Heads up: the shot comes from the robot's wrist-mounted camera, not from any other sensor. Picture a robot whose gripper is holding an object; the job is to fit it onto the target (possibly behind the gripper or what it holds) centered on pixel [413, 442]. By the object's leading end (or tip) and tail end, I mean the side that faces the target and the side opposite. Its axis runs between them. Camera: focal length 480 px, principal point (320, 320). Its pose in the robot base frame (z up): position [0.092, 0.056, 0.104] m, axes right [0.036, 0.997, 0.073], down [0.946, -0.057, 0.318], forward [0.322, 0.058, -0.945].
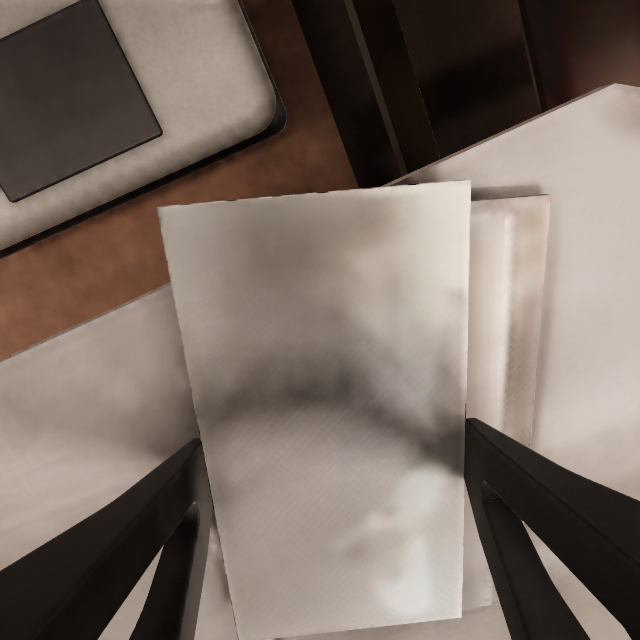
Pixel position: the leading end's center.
(335, 441)
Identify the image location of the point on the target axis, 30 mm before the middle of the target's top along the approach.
(454, 531)
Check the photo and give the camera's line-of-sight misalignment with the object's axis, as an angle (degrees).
33
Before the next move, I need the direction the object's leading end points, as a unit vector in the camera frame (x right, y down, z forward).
[-0.06, -0.32, 0.94]
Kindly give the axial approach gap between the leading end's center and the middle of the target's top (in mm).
3.3
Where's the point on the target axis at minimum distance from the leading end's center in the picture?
(416, 449)
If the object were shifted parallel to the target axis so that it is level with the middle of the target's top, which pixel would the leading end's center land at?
(333, 434)
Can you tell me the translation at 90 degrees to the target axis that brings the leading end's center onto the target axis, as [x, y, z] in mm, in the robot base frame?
[3.8, 19.6, 0.0]
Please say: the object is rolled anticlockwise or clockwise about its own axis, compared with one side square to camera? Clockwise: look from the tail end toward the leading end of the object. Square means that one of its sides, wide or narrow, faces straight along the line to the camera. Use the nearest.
Clockwise
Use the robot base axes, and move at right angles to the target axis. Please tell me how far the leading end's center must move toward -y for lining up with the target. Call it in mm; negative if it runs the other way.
-19.6
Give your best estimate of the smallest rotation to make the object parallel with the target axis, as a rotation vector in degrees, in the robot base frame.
[-1, 0, 0]
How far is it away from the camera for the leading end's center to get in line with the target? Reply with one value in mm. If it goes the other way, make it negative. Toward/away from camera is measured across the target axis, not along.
8.9
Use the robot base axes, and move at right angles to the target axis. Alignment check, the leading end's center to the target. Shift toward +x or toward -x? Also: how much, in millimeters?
3.8 mm +x
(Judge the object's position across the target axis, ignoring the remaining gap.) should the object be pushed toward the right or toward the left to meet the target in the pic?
toward the right
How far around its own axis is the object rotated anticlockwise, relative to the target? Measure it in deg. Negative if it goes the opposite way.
1
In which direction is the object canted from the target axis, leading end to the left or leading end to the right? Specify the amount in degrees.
1° right
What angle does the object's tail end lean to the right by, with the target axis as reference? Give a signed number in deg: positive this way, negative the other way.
-1
